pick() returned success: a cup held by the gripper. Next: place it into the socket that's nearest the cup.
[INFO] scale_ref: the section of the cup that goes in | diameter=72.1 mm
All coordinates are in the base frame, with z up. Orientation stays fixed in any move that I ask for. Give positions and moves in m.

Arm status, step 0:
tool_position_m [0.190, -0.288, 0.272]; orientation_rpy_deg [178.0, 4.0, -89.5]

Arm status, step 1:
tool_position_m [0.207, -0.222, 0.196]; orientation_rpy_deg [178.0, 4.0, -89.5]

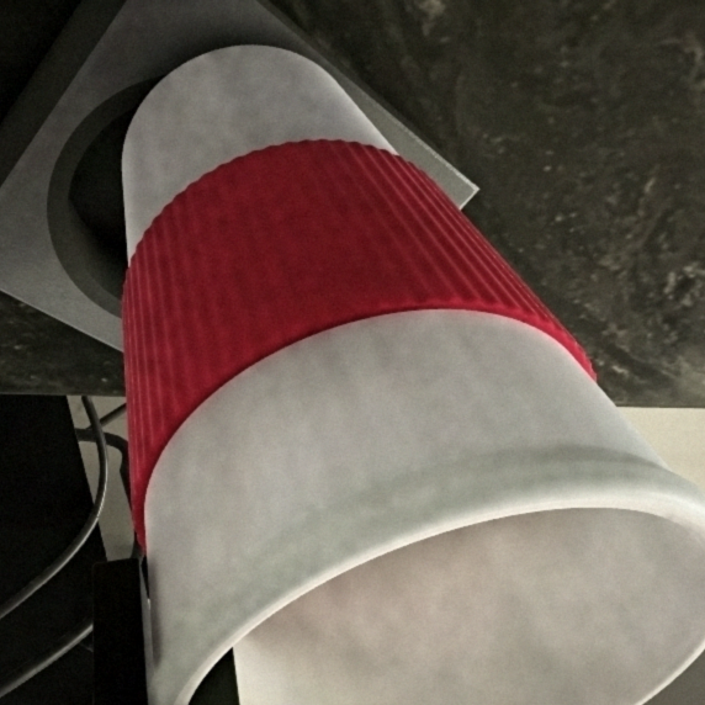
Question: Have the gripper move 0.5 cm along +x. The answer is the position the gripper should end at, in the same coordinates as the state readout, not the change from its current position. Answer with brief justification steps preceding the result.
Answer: Now at [0.207, -0.222, 0.196]
Move by [0.005, 0.000, 0.000]
x: 0.207 + 0.005 = 0.212
y: -0.222 + 0.000 = -0.222
z: 0.196 + 0.000 = 0.196
=> [0.212, -0.222, 0.196]
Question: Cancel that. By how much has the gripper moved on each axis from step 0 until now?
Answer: [0.017, 0.066, -0.076]
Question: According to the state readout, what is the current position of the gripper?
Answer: [0.207, -0.222, 0.196]
